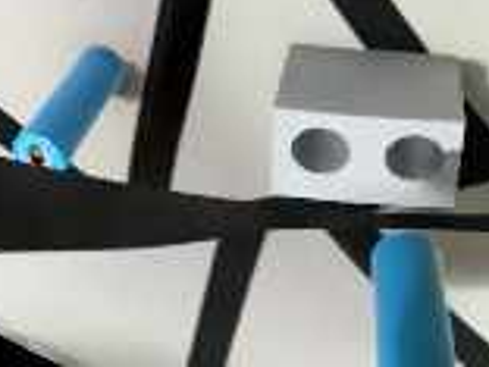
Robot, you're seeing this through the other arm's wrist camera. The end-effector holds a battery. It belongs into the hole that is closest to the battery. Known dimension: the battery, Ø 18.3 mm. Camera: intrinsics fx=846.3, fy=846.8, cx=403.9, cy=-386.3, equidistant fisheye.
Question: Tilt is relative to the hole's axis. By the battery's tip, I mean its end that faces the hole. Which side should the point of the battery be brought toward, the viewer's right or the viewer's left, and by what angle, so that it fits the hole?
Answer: The viewer's right, 3°
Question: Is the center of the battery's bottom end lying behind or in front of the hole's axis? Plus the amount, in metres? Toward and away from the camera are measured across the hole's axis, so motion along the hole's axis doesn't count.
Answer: in front, 0.0001 m
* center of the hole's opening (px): [414, 158]
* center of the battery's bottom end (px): [405, 254]
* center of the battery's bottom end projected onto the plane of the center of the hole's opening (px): [405, 158]
